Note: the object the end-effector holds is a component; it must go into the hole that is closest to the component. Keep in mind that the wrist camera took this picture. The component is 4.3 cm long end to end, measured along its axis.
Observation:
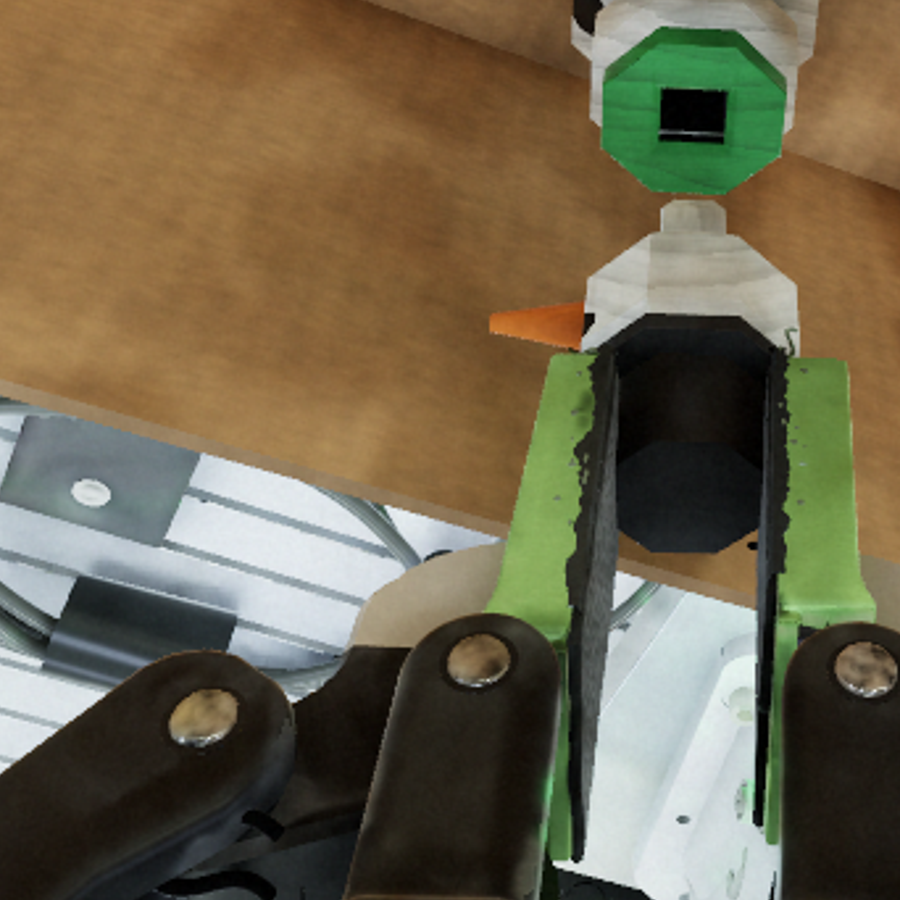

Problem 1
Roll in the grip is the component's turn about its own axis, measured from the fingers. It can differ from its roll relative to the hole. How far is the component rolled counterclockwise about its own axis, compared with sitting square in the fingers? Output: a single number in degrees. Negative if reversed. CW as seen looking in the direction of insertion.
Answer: -1
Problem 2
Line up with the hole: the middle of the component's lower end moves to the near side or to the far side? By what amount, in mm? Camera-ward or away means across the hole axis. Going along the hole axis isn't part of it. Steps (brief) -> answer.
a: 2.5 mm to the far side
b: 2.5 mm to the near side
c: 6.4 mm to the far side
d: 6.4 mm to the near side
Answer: Leading end at (693, 216), hole at (693, 121)
Gap along the axis ≈ 16.8 mm
Pushed straight in, it lands at (694, 136)
Its miss has a component of 14.8 px to the far side
Scale that way ≈ 5.95 px/mm
Offset = 14.8 / 5.95 = 2.5 mm
=> b
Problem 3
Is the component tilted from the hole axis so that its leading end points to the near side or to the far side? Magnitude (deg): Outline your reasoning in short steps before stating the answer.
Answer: If it were straight, the component would be seen about 39° from end-on
It's seen about 41° from end-on
Its tail end leans 41 - 39 = 2° to the far side, so its leading end points to the near side
=> 2° to the near side
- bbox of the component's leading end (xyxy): [665, 194, 720, 236]
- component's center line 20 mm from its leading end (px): (690, 332)
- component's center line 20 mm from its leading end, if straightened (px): (690, 328)
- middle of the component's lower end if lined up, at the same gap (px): (691, 200)
